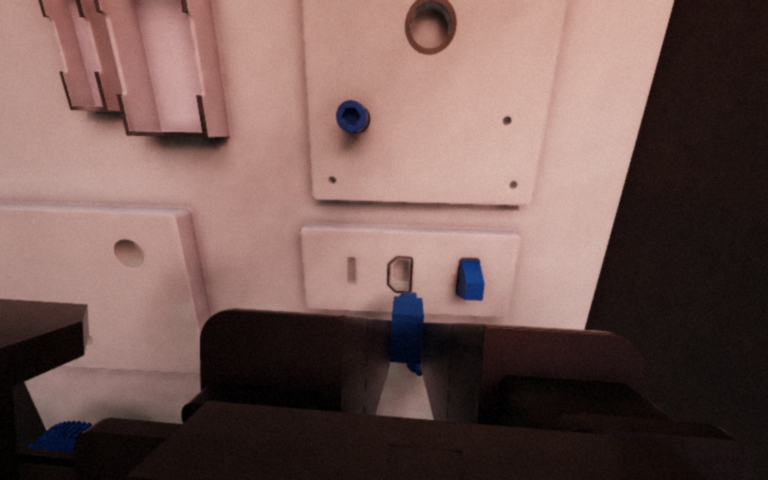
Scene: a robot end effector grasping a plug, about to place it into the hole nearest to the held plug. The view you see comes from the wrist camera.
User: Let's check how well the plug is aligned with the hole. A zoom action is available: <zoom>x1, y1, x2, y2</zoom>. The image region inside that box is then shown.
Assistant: <zoom>330, 260, 490, 420</zoom>
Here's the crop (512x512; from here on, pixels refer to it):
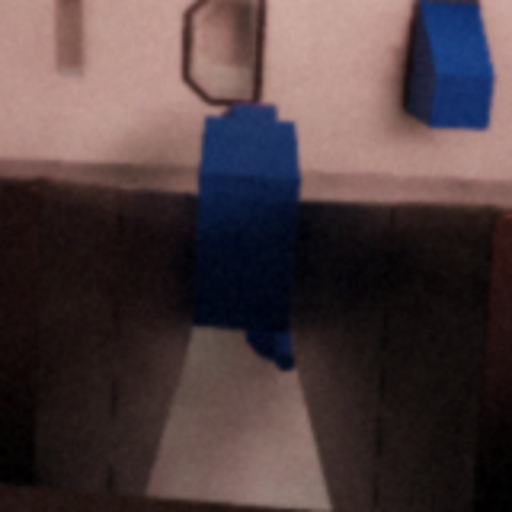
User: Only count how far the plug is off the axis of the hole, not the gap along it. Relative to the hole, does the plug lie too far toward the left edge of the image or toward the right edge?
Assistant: It lies too far toward the right edge.
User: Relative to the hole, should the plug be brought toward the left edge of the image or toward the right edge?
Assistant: It should be brought toward the left edge.
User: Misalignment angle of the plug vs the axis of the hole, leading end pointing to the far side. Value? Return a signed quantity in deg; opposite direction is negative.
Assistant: 4.8
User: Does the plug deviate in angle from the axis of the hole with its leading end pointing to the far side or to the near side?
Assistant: Far side
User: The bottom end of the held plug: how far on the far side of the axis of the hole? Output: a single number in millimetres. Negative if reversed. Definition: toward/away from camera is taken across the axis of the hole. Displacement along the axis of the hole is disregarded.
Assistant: 3.6
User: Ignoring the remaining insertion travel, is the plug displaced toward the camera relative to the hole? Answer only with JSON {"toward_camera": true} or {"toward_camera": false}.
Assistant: {"toward_camera": false}
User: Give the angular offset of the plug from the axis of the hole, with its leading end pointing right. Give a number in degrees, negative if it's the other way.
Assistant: 1.2
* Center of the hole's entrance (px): (223, 48)
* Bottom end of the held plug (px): (246, 154)
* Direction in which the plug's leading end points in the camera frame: [0.08, -0.25, 0.97]
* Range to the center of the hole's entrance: 17.2 cm
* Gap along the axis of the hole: 28.5 mm
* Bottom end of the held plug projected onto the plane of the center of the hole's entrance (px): (243, 67)
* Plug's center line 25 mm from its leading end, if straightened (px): (249, 264)
